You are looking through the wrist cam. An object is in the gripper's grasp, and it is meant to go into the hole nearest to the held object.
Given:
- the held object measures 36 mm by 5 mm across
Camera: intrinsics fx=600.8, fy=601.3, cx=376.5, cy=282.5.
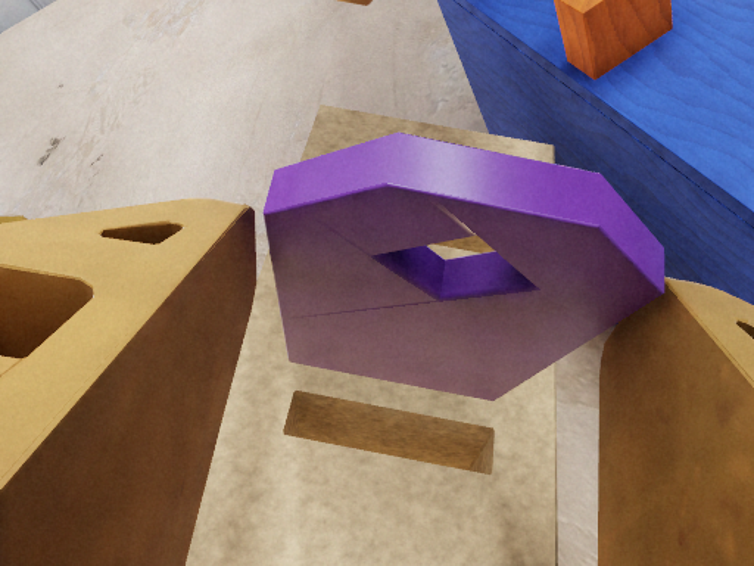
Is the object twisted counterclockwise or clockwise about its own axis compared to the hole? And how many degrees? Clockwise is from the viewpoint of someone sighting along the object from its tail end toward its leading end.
Counterclockwise, 1 deg

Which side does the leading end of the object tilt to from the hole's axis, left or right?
Left

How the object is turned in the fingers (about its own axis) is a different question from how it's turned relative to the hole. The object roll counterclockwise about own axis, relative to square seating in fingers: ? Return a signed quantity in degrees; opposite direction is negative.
0

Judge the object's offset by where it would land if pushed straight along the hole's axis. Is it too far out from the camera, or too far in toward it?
Too far out from the camera, 3.6 mm.

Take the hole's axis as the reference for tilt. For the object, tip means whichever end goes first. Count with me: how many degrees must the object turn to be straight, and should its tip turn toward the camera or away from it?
14 degrees, toward the camera.

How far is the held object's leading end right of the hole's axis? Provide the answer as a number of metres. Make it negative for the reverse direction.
-0.0020
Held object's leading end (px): x=394, y=368
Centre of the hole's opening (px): x=390, y=431
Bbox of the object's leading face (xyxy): [288, 334, 497, 402]
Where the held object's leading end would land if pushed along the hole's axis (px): x=384, y=412
